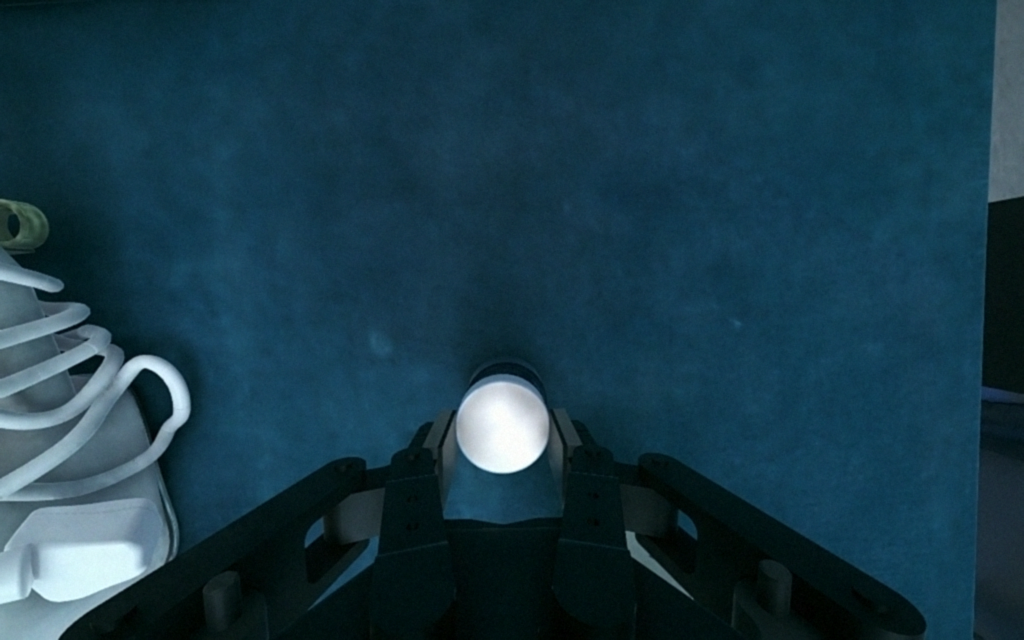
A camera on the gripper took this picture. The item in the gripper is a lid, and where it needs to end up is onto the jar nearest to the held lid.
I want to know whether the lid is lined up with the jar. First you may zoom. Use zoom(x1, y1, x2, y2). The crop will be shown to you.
zoom(430, 340, 590, 500)
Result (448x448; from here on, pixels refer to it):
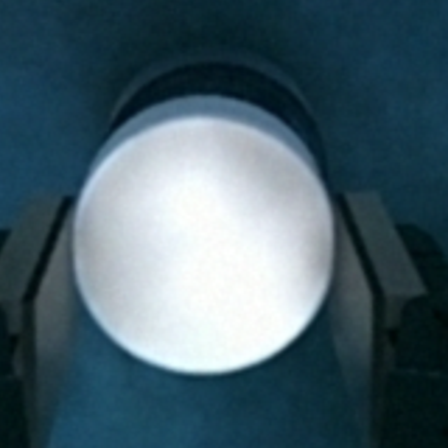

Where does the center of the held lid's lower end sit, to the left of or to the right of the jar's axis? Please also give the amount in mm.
Left, 1.9 mm

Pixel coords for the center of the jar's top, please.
(215, 196)

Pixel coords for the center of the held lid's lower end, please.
(204, 217)

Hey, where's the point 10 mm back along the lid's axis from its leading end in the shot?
(204, 240)

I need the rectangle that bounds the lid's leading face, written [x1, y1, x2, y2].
[79, 95, 328, 338]

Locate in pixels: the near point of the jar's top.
(210, 91)

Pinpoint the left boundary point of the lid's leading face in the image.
(79, 224)

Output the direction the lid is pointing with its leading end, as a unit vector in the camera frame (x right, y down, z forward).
[-0.02, -0.08, 1.00]

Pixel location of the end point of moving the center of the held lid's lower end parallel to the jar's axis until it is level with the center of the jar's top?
(203, 199)

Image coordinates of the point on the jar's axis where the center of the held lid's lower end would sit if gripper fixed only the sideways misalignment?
(216, 215)
